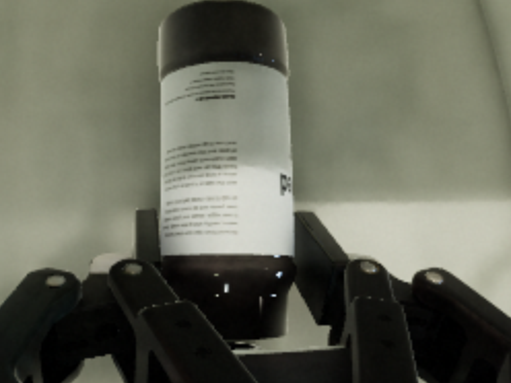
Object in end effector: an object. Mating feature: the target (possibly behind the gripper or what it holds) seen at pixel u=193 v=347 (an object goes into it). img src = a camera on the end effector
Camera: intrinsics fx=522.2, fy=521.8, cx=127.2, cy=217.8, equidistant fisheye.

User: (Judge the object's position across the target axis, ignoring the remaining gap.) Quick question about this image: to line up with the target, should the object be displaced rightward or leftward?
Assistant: It should be displaced leftward.
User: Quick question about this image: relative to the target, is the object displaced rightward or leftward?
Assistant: It's displaced rightward.
